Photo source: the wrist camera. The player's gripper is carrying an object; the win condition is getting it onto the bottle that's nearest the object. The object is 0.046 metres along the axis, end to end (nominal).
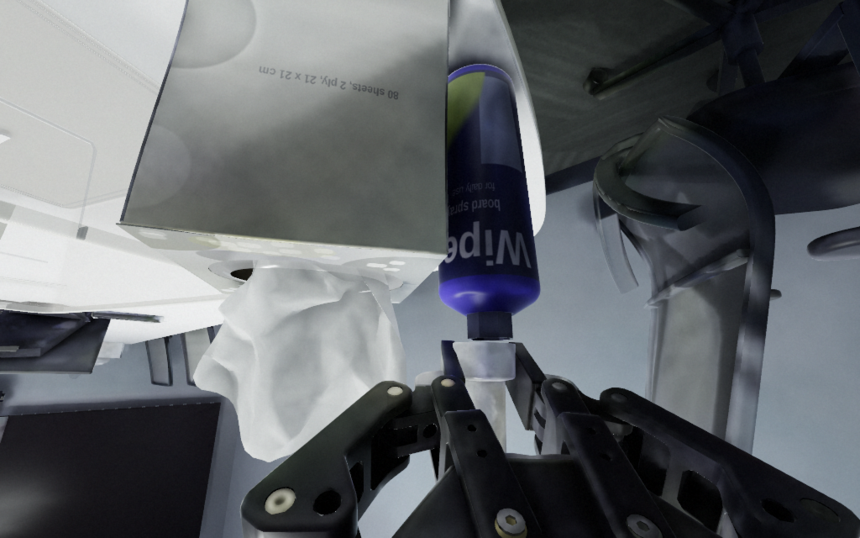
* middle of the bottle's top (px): [490, 339]
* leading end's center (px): [483, 343]
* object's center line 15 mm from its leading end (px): [484, 377]
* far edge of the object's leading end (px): [483, 344]
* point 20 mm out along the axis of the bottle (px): [492, 382]
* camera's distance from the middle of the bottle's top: 17.6 cm
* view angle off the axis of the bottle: 85 deg
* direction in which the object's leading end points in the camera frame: [0.02, -0.97, 0.24]
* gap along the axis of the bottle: 3 mm
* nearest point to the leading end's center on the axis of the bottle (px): [490, 344]
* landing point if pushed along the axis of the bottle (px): [483, 337]

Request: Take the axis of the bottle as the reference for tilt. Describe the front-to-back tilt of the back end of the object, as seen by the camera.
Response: Leaning away from the camera

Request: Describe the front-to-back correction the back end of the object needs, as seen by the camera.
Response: Leaning toward the camera

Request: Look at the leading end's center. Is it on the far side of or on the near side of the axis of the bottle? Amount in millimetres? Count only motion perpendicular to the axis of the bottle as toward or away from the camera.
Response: Unclear from this view: probably between 29 mm to the near side and 4 mm to the near side. I'd look again from closer, or from another side.

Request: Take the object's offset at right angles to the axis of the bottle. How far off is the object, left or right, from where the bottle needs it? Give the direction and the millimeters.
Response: 3 mm left

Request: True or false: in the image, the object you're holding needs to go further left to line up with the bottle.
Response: False
